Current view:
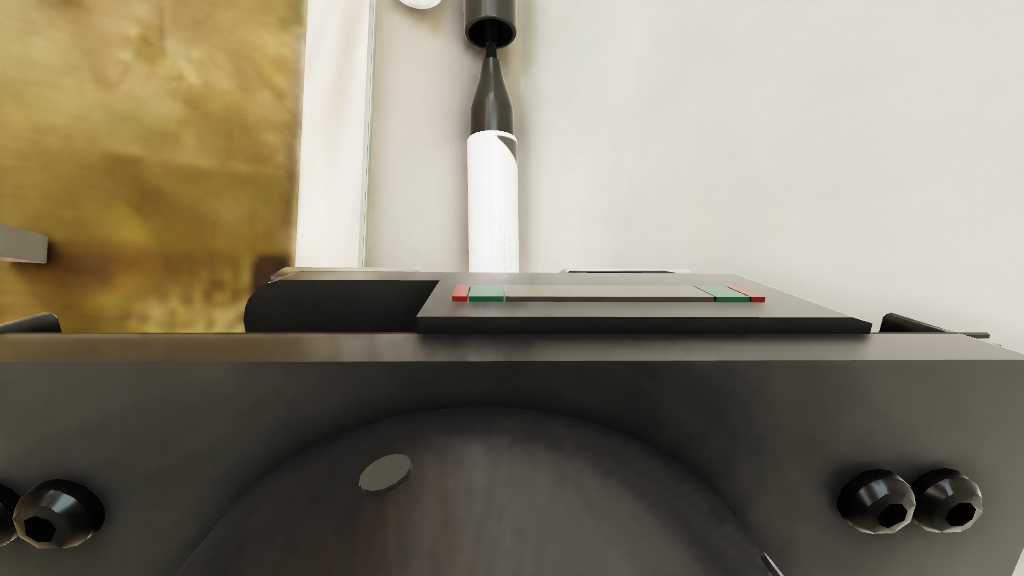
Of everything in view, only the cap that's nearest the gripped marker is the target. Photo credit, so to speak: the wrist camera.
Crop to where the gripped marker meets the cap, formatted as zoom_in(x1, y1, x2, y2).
zoom_in(430, 0, 570, 140)
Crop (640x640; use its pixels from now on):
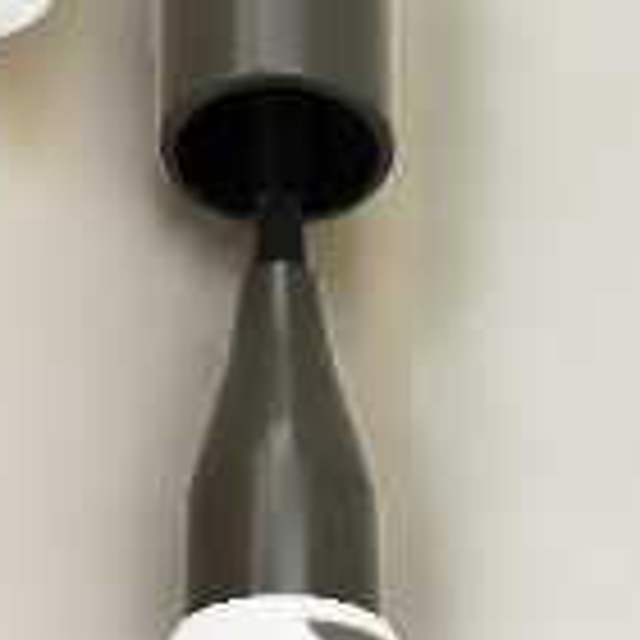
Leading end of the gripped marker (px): [278, 189]
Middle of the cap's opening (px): [277, 156]
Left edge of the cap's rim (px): [174, 154]
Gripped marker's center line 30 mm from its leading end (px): [283, 582]
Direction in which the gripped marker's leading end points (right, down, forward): [-0.01, -1.00, 0.01]
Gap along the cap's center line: 0.8 mm
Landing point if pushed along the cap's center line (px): [278, 179]
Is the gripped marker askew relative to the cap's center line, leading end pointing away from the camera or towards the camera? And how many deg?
Away, 1°
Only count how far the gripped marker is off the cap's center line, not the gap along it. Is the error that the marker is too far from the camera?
Yes
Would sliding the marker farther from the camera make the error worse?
Yes
